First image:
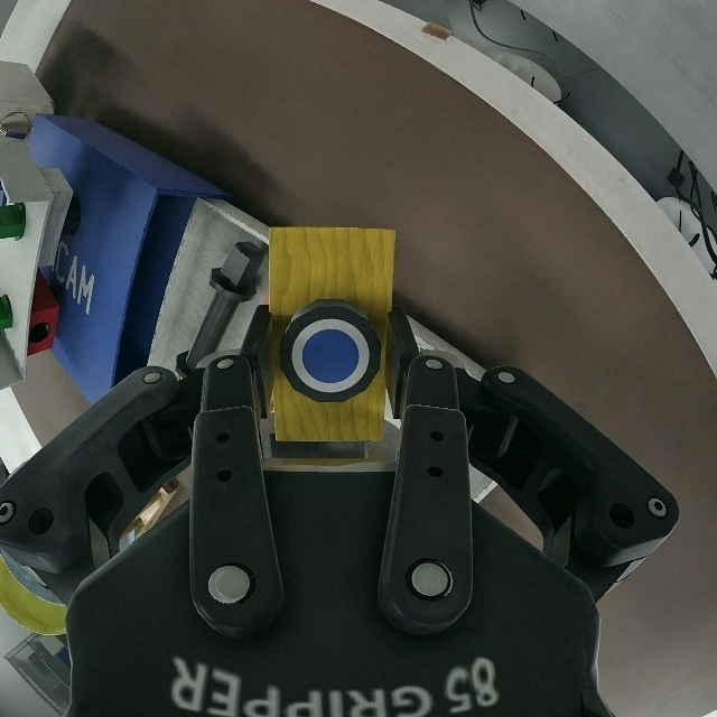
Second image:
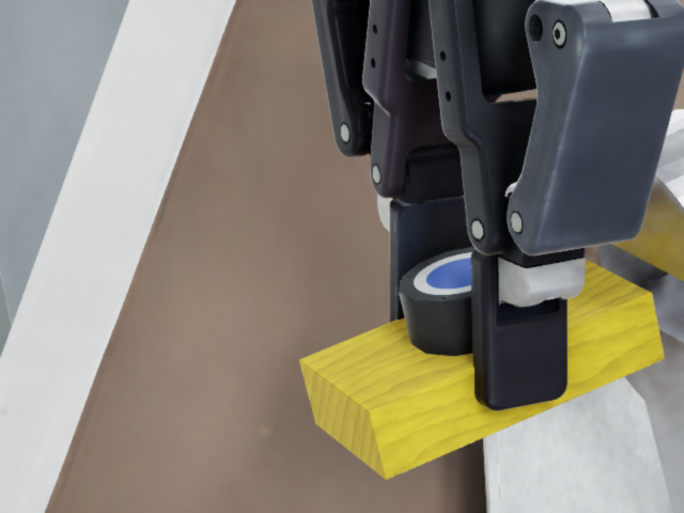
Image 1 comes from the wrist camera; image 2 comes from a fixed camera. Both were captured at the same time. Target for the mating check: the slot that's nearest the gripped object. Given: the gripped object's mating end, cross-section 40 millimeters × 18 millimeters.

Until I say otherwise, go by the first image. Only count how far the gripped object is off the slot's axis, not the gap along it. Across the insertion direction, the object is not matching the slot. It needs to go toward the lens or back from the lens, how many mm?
Toward the lens, 1.7 mm.
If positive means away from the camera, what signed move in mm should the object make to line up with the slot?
-1.7 mm
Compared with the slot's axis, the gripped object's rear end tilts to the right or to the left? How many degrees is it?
right, 1°
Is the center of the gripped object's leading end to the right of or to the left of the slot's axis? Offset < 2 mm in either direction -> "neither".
right
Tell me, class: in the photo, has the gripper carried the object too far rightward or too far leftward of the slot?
It has carried it too far rightward.
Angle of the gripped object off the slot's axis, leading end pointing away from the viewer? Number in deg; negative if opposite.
1
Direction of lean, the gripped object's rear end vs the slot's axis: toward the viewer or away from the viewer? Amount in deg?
toward, 1°
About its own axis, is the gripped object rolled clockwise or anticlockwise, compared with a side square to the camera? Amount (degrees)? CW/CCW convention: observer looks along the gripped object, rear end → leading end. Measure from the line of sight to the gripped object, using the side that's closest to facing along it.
anticlockwise, 1°
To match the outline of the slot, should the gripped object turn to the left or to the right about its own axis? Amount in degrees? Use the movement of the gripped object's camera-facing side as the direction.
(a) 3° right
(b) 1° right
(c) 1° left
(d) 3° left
d
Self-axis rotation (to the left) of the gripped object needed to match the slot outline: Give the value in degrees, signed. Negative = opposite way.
3
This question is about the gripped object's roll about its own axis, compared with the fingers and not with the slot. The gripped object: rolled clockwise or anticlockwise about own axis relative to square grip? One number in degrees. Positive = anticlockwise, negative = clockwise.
1
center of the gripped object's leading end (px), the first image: (329, 429)
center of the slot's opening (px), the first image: (315, 445)
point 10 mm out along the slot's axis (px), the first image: (314, 423)
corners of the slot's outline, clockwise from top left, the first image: (268, 433), (365, 433), (368, 458), (260, 457)
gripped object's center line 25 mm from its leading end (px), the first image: (329, 370)
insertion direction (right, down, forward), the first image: [-0.01, 0.95, 0.30]
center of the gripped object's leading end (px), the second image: (615, 302)
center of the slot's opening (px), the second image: (647, 292)
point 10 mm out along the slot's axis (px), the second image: (613, 308)
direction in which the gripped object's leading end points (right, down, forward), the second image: [0.88, -0.35, 0.31]
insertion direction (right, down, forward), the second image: [0.87, -0.38, 0.32]
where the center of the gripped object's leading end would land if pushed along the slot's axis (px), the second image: (636, 293)
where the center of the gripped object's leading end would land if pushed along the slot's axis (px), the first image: (329, 443)
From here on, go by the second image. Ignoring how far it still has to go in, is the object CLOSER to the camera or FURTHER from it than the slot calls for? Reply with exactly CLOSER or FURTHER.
FURTHER
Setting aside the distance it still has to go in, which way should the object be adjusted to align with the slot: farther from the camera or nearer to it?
Nearer
